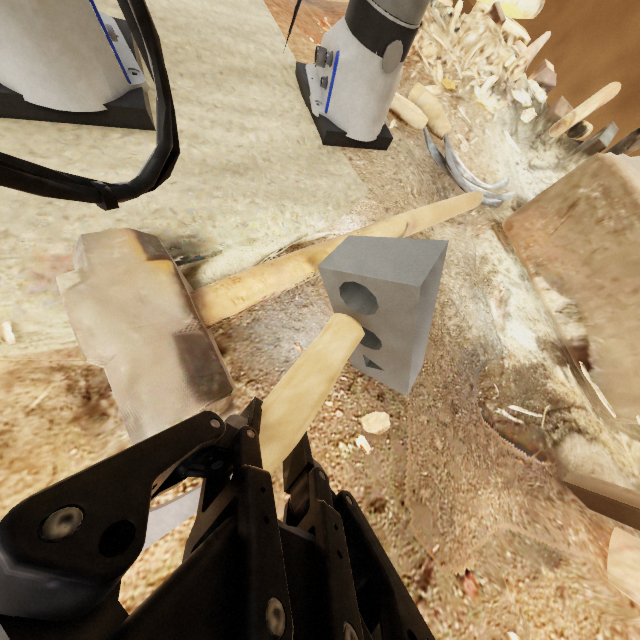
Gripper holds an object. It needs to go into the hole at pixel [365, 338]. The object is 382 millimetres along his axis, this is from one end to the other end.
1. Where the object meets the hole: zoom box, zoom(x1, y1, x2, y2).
zoom(230, 260, 460, 490)
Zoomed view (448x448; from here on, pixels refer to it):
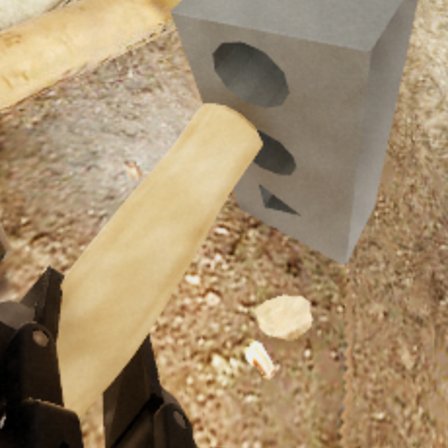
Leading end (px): (232, 124)
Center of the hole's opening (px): (264, 152)
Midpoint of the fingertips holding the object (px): (83, 316)
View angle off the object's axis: 67 degrees
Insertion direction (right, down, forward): [0.60, -0.70, 0.39]
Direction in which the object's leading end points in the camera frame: [0.58, -0.75, 0.32]
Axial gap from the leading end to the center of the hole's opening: 9.6 mm
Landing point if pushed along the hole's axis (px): (243, 109)

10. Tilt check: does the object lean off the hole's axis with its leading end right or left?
Left

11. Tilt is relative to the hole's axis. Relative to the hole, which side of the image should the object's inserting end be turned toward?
Right

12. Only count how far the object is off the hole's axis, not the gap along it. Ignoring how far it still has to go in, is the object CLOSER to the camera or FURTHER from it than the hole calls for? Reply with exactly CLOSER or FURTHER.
CLOSER

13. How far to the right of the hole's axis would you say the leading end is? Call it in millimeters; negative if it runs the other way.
-19.5

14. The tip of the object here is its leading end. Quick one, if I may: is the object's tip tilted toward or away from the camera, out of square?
Toward

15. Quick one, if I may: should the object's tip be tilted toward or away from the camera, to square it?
Away
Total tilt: 5 degrees
